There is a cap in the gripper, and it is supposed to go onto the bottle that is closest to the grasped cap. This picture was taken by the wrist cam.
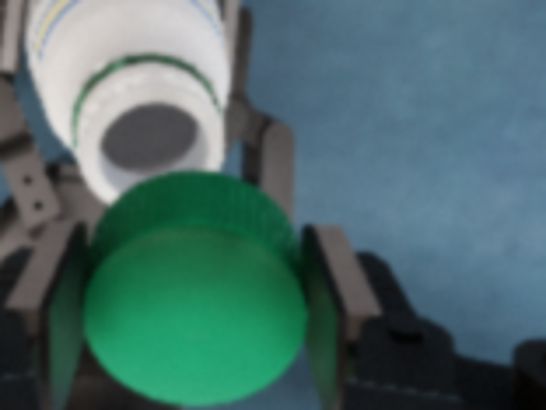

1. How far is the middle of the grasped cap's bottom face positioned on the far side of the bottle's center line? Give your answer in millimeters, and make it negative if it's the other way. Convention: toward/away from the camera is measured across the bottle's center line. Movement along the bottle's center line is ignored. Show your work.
Leading end at [194, 261], bottle at [153, 153]
Gap along the axis ≈ 33.7 mm
Pushed straight on, it lands at [170, 175]
Its miss has a component of 25.1 px to the far side
Scale that way ≈ 3.72 px/mm
Offset = 25.1 / 3.72 = 6.7 mm
Final answer: 6.7

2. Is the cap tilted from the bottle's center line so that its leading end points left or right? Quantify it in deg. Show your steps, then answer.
Leading end at [194, 261]
10 mm back along its center line: [194, 295]
If it were straight, that would be at [203, 293]
The difference has a component of 9.3 px left
At about 5.38 px/mm, that's 9.3 / 5.38 = 1.7 mm
Its back end leans asin(1.7 / 10) = 10° that way, so its leading end points right
Final answer: 10° right

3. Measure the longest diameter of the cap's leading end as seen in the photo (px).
212

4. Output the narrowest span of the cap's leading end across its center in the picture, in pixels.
175

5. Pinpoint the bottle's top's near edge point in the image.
[136, 88]

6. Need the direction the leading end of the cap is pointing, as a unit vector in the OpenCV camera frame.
[0.03, -0.35, 0.94]

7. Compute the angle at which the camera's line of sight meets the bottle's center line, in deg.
29

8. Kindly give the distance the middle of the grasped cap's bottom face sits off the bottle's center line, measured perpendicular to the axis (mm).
7.2
